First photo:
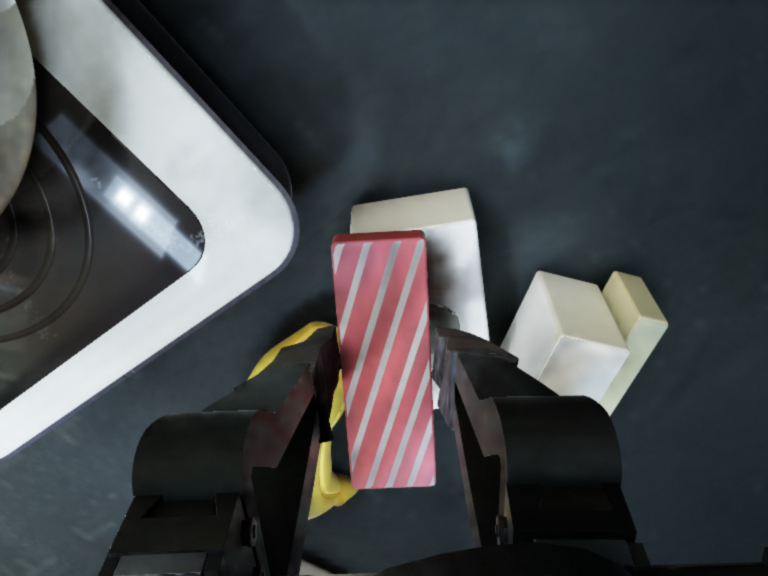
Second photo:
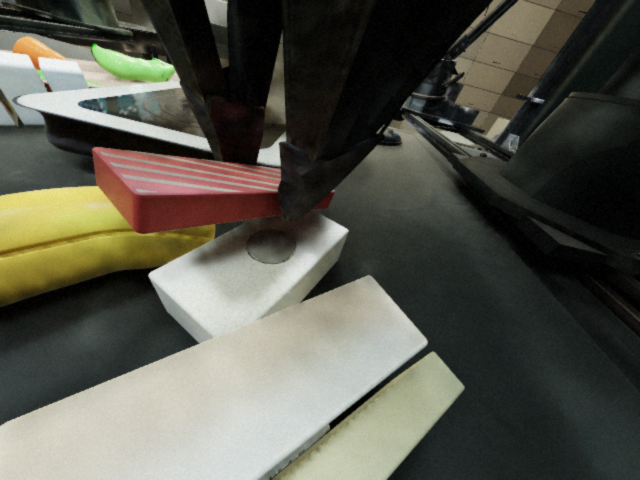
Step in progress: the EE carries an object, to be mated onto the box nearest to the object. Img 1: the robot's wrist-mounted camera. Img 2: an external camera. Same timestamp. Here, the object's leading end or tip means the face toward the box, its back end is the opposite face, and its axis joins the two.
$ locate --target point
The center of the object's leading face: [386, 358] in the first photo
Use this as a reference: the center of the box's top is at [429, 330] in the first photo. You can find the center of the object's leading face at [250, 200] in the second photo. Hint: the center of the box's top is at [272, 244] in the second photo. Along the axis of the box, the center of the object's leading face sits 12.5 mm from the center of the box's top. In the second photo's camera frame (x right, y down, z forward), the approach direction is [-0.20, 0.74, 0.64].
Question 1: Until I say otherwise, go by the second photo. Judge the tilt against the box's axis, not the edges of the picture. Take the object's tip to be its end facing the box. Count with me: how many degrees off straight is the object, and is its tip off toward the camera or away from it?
10 degrees, toward the camera.
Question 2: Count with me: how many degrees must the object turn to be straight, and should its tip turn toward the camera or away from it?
10 degrees, away from the camera.
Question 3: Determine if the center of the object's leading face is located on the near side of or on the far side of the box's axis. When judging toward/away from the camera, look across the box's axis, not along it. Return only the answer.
far side
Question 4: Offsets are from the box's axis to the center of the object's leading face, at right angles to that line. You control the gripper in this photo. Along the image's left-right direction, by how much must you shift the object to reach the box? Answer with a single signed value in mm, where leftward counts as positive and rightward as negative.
-8.1 mm
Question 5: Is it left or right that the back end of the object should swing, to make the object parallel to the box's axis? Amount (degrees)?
left, 12°
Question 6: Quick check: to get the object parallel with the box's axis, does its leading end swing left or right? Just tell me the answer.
right
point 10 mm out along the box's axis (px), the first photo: [431, 351]
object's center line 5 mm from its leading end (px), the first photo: [386, 365]
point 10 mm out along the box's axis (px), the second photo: [273, 223]
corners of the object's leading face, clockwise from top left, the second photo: [94, 183], [293, 187], [328, 208], [137, 236]
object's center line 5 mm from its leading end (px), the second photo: [253, 187]
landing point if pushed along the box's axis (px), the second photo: [251, 226]
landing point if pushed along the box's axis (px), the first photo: [386, 331]
